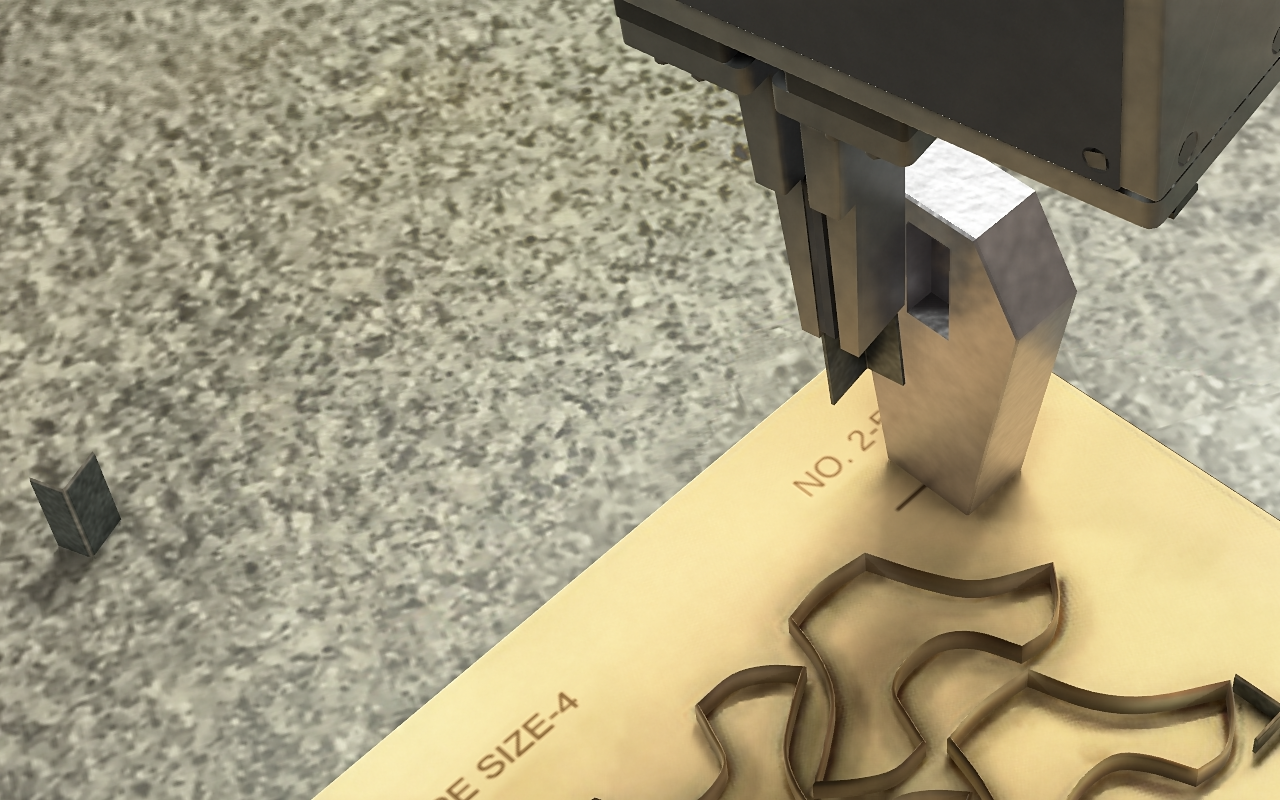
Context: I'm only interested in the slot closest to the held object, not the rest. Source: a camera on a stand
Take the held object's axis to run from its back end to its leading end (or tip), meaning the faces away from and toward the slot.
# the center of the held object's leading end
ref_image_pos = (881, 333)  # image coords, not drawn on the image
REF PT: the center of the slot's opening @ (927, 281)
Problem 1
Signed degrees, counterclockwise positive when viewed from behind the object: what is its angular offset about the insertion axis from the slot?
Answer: +2.5
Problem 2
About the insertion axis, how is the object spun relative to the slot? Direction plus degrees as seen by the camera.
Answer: CCW 2.5°
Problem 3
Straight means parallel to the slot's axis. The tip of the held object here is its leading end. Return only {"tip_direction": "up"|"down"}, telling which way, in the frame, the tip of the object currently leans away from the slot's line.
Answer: {"tip_direction": "up"}
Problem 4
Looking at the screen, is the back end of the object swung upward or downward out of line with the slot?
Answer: downward
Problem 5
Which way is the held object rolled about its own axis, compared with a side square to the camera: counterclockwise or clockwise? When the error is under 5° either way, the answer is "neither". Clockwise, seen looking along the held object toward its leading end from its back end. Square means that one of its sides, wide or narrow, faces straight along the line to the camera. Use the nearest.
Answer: counterclockwise
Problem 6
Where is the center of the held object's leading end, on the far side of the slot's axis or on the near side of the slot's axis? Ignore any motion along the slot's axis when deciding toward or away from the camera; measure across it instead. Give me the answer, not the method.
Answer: far side
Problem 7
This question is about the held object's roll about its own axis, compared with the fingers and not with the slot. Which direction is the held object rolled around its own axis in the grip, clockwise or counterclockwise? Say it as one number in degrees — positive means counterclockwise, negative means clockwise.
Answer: 0.9
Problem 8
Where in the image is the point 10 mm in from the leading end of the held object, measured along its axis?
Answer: (850, 367)
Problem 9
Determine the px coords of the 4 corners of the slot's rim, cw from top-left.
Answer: (906, 219), (949, 248), (948, 340), (906, 312)
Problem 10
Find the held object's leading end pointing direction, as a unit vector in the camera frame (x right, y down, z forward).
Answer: [0.62, -0.66, 0.42]
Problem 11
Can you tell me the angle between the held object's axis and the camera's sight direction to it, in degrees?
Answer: 60.6°
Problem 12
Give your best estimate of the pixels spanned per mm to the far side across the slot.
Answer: 2.6
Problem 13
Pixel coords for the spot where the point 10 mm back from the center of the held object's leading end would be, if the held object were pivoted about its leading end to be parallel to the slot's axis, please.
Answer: (845, 362)
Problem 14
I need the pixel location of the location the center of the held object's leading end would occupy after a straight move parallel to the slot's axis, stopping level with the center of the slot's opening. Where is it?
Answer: (921, 300)
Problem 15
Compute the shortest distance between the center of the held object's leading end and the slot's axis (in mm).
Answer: 6.9 mm
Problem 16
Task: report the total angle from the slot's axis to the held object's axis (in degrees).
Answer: 8.2°
